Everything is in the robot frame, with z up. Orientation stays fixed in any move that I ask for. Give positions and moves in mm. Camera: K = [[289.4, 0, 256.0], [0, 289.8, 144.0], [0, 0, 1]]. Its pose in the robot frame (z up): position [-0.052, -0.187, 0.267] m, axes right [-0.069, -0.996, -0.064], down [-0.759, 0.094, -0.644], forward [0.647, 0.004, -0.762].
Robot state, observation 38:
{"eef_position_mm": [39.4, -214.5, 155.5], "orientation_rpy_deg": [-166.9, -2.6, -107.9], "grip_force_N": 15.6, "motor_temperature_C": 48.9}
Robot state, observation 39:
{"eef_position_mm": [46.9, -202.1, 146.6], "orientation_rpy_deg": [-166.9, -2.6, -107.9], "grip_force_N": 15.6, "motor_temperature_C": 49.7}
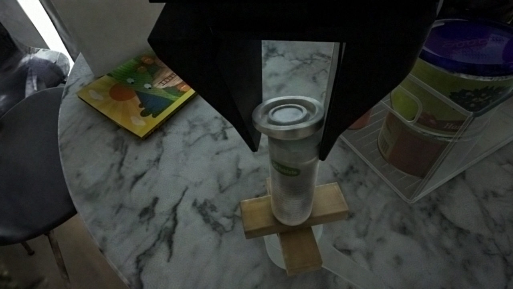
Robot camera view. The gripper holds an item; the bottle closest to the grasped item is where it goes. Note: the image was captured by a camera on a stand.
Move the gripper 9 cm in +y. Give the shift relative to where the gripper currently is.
[0.0, 90.0, 0.0]

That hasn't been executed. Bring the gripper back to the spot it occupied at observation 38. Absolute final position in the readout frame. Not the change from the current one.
[39.4, -214.5, 155.5]

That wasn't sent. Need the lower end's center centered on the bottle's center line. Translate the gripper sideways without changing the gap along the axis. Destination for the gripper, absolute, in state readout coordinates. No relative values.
[46.6, -205.9, 146.6]
